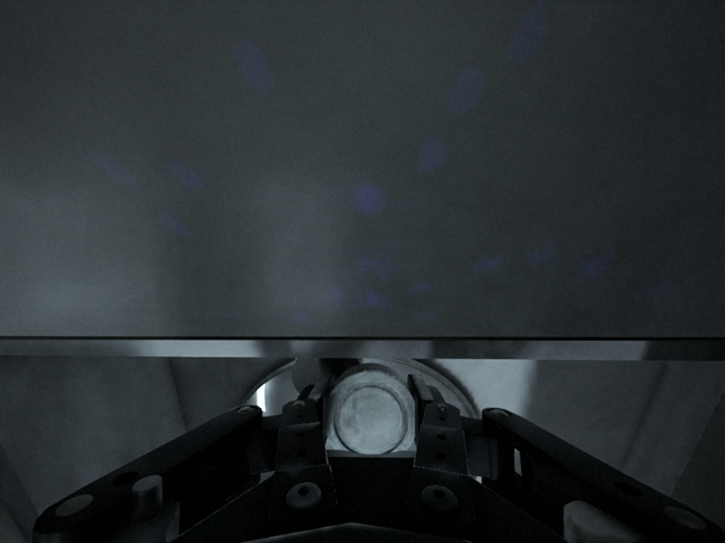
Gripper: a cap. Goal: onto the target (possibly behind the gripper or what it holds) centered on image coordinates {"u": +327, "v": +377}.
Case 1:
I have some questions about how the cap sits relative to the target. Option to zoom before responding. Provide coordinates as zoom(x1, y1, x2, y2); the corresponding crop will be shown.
zoom(240, 190, 520, 470)
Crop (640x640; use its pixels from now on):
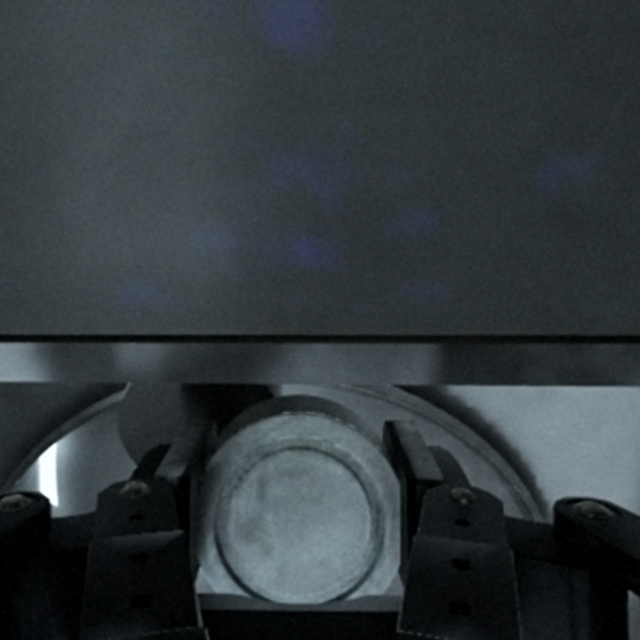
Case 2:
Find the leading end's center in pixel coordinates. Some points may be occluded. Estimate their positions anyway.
(298, 494)
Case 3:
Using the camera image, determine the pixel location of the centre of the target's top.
(200, 427)
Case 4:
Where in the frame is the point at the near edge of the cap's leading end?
(307, 395)
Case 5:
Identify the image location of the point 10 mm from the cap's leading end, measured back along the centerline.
(299, 516)
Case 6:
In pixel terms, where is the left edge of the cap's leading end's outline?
(200, 485)
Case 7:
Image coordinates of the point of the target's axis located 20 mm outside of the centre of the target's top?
(189, 489)
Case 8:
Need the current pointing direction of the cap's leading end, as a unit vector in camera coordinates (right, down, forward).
[0.01, 0.04, 1.00]
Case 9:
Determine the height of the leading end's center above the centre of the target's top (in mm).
25.7
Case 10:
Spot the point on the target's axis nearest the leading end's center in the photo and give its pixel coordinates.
(185, 510)
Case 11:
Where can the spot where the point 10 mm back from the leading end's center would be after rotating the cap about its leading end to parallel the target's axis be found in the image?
(299, 534)
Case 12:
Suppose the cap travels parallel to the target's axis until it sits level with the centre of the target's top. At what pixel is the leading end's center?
(296, 412)
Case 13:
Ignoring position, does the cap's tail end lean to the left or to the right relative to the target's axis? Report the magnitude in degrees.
2 deg left
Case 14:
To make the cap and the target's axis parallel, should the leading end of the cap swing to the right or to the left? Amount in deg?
2 deg left
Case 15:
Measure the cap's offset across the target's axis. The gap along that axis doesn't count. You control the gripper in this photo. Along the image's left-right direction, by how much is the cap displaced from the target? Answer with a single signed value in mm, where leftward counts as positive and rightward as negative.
-22.8 mm
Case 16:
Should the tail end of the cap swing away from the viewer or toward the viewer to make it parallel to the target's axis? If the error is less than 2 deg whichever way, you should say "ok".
away
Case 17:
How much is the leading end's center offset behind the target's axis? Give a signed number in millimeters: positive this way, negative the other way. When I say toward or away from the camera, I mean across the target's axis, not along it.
-6.3
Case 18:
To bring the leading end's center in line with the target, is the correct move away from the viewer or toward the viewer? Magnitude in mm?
6.3 mm away
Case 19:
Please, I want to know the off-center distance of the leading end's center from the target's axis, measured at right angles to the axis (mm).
23.6
